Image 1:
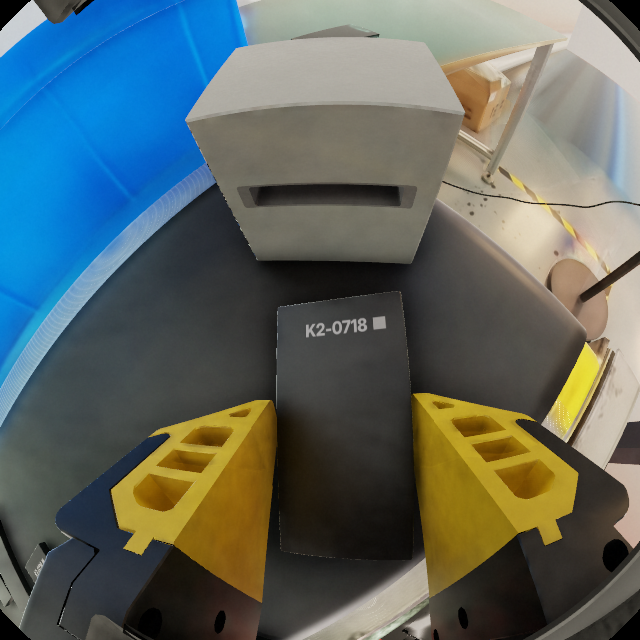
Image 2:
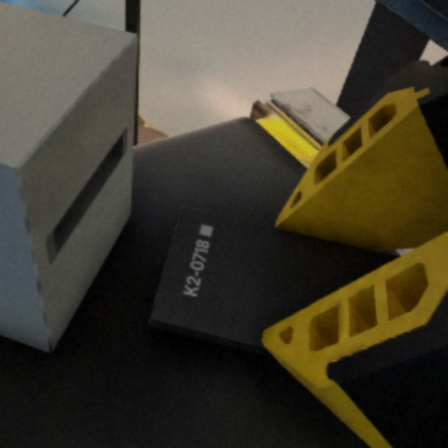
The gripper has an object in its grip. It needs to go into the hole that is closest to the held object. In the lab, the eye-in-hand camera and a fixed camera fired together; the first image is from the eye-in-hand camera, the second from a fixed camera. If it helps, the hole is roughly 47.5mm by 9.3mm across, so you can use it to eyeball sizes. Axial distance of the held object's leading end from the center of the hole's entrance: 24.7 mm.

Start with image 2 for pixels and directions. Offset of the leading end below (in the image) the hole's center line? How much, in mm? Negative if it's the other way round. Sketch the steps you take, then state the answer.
Leading end at [166, 262], hole at [92, 188]
Gap along the axis ≈ 24.7 mm
Pushed straight in, it lands at [99, 241]
Its miss has a component of 47.9 px toward the bottom of the picture
Scale that way ≈ 3.08 px/mm
Offset = 47.9 / 3.08 = 15.6 mm
Final answer: 15.6
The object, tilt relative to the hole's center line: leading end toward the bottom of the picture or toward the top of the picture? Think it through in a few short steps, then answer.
Leading end at [166, 262]
50 mm back along its center line: [313, 298]
If it were straight, that would be at [312, 308]
The difference has a component of 9.4 px toward the top of the picture
At about 3.07 px/mm, that's 9.4 / 3.07 = 3.1 mm
Its rear end leans asin(3.1 / 50) = 4° that way, so its leading end points toward the bottom of the picture
Final answer: down
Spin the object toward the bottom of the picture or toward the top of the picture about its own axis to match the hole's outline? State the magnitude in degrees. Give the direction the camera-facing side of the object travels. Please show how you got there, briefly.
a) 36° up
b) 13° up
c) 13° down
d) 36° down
Across its leading end, its midline runs from [148, 322] to [181, 209]
Matched to the hole, that would run from [149, 315] to [180, 218]
So it's rolled about 13° toward the bottom of the picture
Final answer: b
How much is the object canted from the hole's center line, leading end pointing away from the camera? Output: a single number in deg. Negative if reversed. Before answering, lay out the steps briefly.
If it were straight, the object would be seen about 82° from end-on
It's seen about 85° from end-on
Its rear end leans 85 - 82 = 3° further from the camera, so its leading end points nearer to the camera
Final answer: -3
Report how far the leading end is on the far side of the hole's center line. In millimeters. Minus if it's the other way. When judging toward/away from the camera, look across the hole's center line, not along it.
23.3
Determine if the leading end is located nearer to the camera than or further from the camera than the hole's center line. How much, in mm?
23.3 mm further
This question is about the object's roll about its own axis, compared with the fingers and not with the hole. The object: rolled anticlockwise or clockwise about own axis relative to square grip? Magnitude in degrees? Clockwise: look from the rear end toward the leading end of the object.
13° anticlockwise
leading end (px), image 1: [338, 301]
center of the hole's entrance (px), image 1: [325, 194]
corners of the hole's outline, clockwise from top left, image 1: [248, 187], [404, 186], [400, 206], [255, 206]
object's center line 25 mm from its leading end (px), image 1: [341, 372]
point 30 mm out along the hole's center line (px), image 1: [319, 280]
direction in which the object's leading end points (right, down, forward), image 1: [-0.02, -0.95, 0.31]
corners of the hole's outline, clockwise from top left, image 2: [122, 133], [122, 156], [56, 254], [53, 231]
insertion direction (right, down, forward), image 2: [-0.94, -0.29, 0.16]
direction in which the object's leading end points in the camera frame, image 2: [-0.97, -0.23, 0.10]
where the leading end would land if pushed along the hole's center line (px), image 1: [340, 242]
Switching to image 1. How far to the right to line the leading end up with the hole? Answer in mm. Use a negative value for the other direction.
-5.8
